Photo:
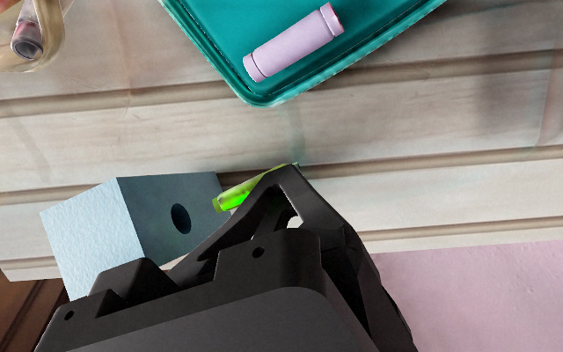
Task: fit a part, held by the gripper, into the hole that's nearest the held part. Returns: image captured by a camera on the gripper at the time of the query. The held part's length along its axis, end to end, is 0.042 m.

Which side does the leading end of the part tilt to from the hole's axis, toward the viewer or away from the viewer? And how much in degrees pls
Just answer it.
10° toward
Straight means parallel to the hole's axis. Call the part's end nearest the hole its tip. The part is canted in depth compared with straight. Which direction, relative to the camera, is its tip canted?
Toward the camera
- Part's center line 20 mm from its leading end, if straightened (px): (253, 190)
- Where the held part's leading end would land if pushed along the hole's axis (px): (188, 217)
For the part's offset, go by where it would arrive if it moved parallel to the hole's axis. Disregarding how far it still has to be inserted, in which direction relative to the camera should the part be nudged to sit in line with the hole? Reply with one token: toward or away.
toward
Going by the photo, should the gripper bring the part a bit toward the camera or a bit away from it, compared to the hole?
A bit toward the camera, 6.3 mm.
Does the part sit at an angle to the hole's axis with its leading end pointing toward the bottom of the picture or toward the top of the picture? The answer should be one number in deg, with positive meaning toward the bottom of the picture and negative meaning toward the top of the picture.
1
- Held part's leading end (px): (215, 206)
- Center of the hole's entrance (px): (181, 218)
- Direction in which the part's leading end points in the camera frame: [-0.92, 0.39, 0.09]
